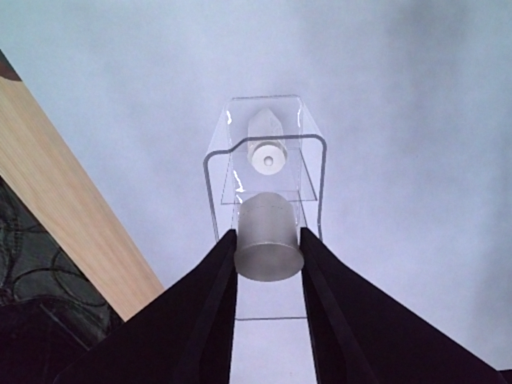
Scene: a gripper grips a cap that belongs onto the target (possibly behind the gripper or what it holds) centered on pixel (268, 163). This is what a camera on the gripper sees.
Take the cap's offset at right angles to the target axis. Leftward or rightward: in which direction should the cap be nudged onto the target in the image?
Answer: Rightward
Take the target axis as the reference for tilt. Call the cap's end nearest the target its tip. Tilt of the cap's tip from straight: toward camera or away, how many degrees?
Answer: Toward, 12°
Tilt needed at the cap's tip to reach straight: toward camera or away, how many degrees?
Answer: Away, 12°
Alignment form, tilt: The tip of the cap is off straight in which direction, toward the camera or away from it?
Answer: The tip is off straight by 12° toward the camera.
